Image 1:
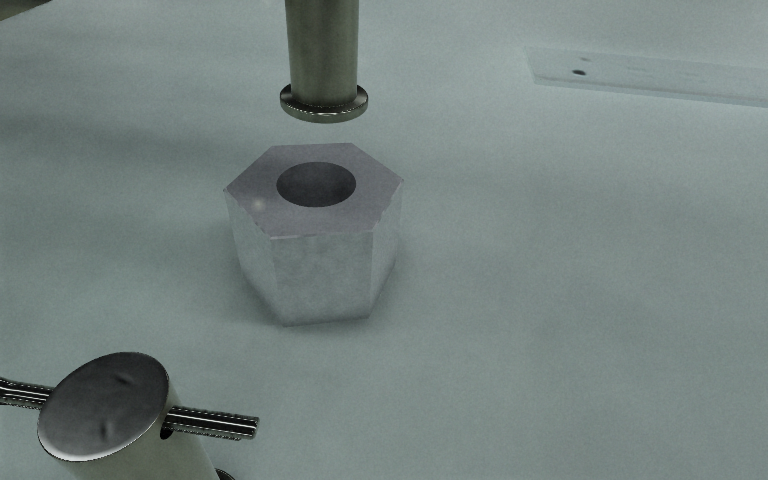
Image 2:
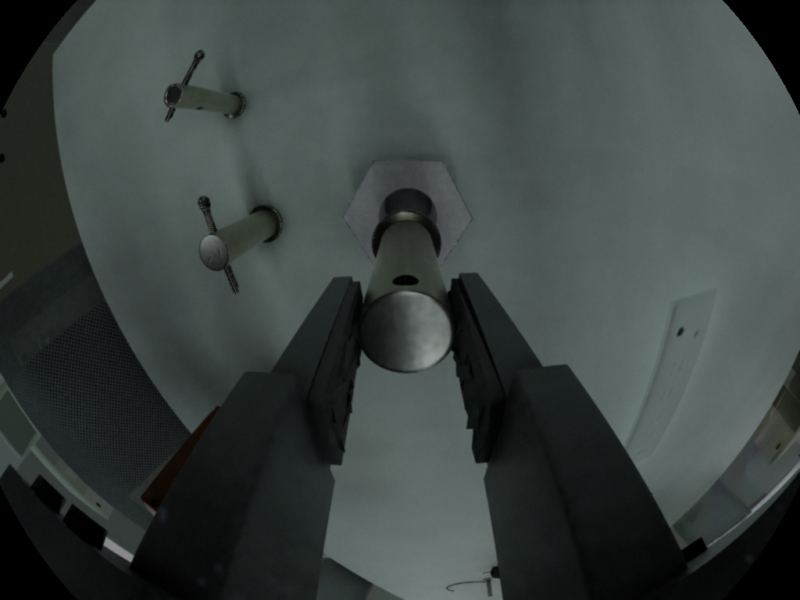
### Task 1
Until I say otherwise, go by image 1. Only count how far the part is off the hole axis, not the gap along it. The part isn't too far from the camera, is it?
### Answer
No, it isn't.
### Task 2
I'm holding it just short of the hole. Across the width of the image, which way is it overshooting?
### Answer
To the right.
